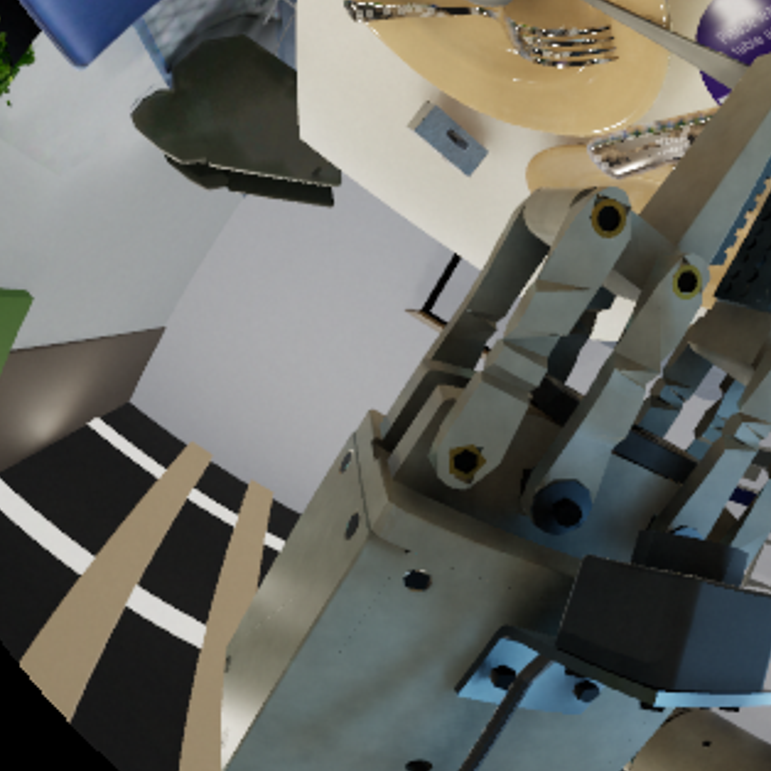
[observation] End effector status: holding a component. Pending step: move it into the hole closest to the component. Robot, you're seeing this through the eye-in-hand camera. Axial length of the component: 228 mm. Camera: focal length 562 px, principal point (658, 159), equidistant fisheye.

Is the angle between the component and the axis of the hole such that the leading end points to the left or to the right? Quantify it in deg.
6° left
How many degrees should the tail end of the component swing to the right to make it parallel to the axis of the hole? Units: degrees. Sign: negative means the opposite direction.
-6
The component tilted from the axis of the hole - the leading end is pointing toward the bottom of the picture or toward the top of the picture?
Down
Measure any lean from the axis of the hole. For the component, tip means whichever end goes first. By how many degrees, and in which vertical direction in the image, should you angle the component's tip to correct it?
16° up
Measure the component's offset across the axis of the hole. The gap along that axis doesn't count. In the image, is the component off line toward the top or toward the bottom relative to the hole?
Toward the top
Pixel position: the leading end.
(597, 162)
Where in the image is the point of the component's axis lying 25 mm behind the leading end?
(635, 150)
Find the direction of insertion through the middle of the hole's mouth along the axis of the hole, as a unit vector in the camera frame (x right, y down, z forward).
[-0.56, -0.12, 0.82]
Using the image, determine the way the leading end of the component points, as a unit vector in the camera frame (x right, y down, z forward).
[-0.61, 0.16, 0.77]
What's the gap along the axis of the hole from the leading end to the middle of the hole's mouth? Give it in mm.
Can't tell exactly when looking along the axis: probably 212 to 257 mm. A side view would help.
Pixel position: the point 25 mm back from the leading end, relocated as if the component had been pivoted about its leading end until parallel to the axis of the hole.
(630, 171)
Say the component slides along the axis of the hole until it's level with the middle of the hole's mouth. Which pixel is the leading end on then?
(456, 124)
